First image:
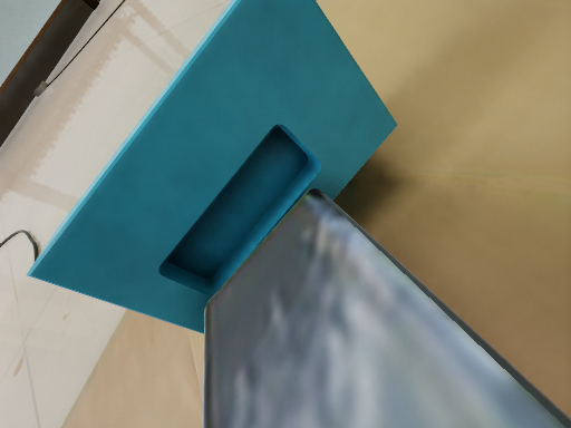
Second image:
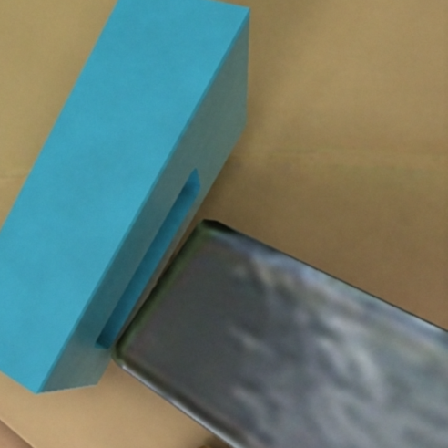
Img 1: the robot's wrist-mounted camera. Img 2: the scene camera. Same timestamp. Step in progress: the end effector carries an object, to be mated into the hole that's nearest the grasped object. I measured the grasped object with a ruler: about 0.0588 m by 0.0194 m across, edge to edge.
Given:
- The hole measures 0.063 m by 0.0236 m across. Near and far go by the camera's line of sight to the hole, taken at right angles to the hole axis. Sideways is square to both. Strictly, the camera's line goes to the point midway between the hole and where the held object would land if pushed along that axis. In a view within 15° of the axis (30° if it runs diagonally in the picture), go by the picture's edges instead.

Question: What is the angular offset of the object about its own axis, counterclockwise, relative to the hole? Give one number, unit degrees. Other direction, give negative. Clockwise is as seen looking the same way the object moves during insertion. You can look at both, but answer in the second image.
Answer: 1
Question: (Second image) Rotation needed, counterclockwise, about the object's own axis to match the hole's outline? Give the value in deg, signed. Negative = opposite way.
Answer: -1
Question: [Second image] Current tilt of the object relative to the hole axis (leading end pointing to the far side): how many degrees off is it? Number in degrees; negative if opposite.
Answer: 7
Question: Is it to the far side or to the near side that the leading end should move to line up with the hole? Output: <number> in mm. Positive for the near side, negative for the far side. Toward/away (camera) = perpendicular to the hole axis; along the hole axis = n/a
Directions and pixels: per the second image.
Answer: 17.7
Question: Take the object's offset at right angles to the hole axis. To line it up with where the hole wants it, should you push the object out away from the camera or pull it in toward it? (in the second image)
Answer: Pull in
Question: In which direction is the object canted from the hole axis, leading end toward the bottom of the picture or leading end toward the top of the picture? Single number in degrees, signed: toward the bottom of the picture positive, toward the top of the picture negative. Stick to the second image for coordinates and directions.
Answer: -4
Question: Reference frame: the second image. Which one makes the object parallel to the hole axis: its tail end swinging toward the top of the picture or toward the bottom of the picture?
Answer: up
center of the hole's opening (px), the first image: [242, 216]
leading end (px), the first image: [273, 257]
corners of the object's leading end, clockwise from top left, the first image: [310, 185], [342, 213], [242, 319], [205, 301]
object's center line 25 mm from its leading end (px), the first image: [291, 304]
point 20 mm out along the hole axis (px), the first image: [260, 246]
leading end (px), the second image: [158, 292]
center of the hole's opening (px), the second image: [148, 265]
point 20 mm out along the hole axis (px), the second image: [206, 293]
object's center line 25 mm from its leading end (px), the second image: [221, 329]
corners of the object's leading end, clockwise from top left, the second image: [201, 215], [209, 229], [121, 358], [106, 355]
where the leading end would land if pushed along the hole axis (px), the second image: [148, 287]
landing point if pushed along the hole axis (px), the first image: [270, 252]
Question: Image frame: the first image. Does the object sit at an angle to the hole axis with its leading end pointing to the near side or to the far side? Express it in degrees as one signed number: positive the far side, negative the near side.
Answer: 5
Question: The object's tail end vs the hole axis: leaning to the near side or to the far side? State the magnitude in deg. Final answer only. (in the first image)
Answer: 5° to the near side
